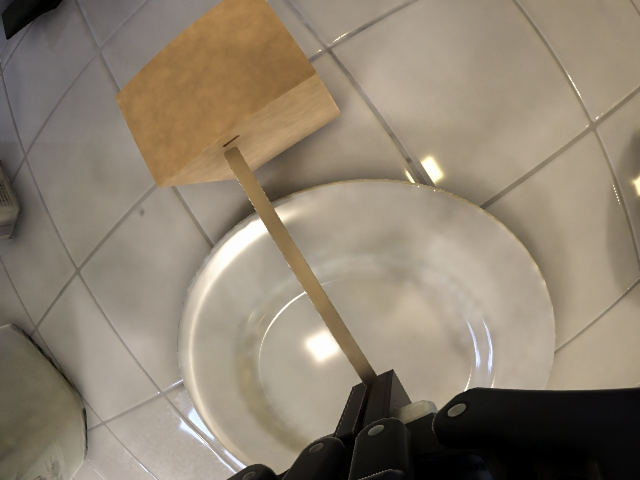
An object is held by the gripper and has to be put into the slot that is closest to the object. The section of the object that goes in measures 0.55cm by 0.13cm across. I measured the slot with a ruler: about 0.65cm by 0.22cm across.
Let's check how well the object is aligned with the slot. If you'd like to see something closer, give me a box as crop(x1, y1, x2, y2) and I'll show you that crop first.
crop(190, 100, 310, 220)
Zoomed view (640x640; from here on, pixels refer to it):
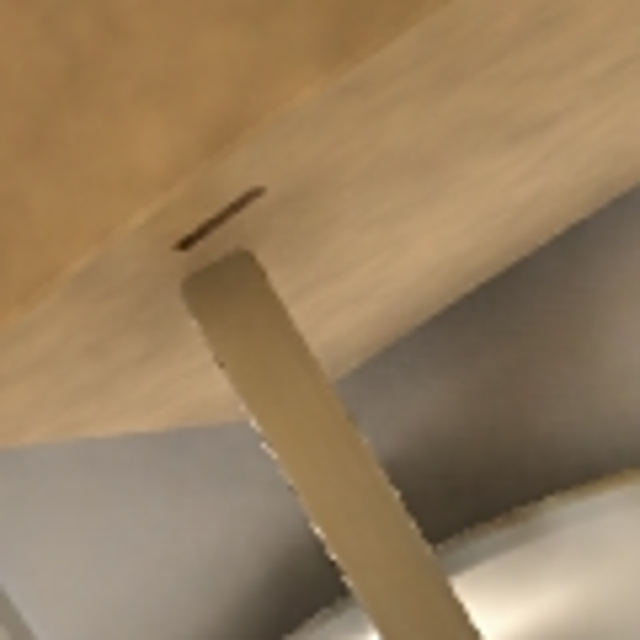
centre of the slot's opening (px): (219, 219)
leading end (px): (211, 267)
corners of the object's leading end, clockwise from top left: (173, 284), (248, 243), (250, 250), (176, 291)
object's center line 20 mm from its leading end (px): (367, 536)
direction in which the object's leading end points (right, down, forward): [-0.52, -0.86, 0.01]
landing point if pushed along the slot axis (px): (205, 255)
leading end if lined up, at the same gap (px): (226, 231)
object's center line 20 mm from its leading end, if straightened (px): (371, 539)

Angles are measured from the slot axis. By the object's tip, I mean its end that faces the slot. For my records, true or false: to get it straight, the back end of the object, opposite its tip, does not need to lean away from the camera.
False

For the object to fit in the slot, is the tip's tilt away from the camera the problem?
Yes

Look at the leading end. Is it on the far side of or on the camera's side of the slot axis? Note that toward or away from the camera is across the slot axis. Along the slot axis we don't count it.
far side

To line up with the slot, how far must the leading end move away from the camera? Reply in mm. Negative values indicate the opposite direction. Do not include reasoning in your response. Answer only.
-5.2

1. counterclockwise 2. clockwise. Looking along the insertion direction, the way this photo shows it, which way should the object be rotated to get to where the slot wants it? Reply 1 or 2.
1

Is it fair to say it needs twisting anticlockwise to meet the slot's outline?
Yes
